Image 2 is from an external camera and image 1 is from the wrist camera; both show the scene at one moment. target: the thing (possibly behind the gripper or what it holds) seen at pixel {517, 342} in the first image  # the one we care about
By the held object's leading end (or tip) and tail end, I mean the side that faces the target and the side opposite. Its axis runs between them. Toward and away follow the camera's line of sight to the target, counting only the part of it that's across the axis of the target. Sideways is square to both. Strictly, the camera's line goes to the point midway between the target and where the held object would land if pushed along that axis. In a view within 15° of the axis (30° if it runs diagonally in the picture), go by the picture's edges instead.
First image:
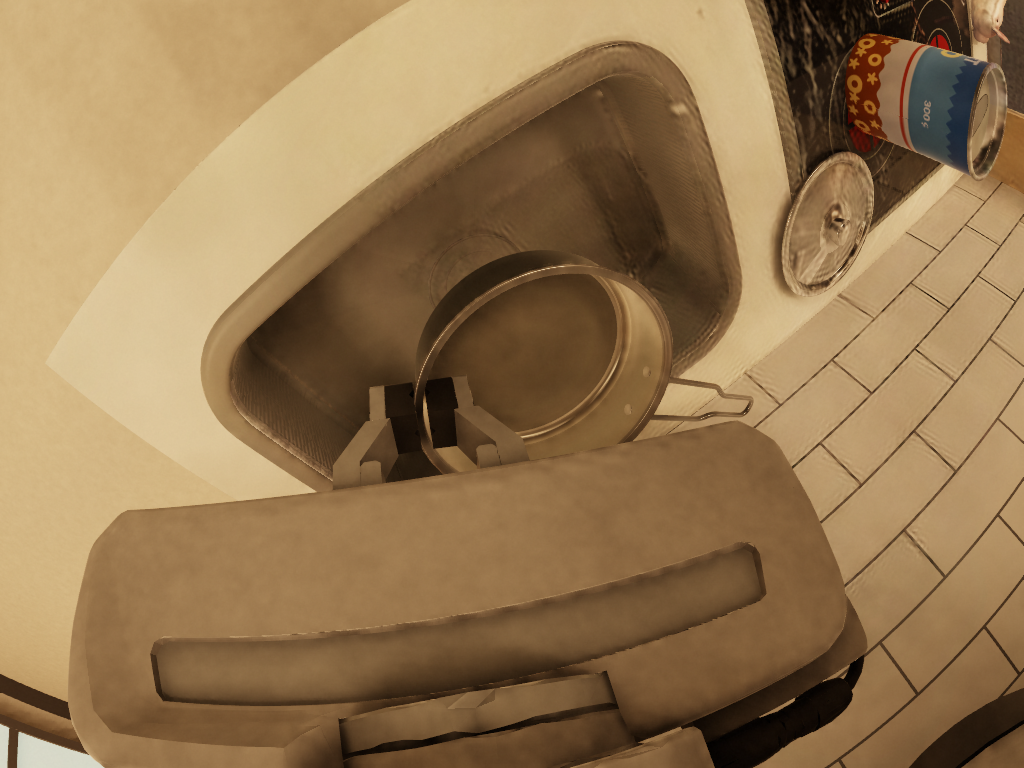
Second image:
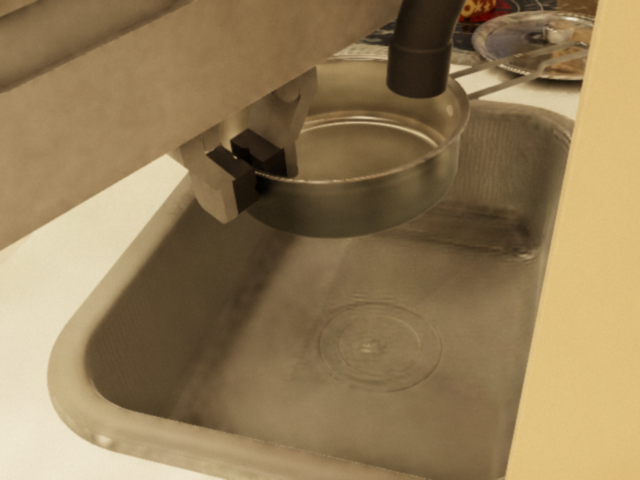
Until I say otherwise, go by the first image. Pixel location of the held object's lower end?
(526, 353)
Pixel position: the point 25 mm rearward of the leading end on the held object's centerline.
(549, 390)
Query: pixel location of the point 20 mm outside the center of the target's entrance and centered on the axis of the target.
(535, 367)
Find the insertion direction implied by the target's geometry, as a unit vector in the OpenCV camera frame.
[-0.35, -0.58, 0.74]
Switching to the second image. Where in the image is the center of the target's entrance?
(368, 223)
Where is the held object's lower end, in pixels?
(343, 175)
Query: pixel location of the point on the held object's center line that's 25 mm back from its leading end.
(338, 119)
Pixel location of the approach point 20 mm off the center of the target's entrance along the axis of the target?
(368, 182)
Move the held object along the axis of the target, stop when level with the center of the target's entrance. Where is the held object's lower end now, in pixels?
(344, 220)
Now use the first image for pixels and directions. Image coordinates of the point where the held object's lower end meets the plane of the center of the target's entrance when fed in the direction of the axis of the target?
(507, 326)
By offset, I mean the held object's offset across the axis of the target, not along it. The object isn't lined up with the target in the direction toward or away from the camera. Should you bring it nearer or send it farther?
Farther
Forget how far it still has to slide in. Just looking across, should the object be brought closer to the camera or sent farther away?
farther away
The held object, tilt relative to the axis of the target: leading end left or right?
right
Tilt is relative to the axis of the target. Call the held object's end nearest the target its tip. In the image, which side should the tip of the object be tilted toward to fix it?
Left
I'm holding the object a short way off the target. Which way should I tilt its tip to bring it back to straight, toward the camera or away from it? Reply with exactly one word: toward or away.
toward
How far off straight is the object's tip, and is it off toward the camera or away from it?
3.1°, away from the camera
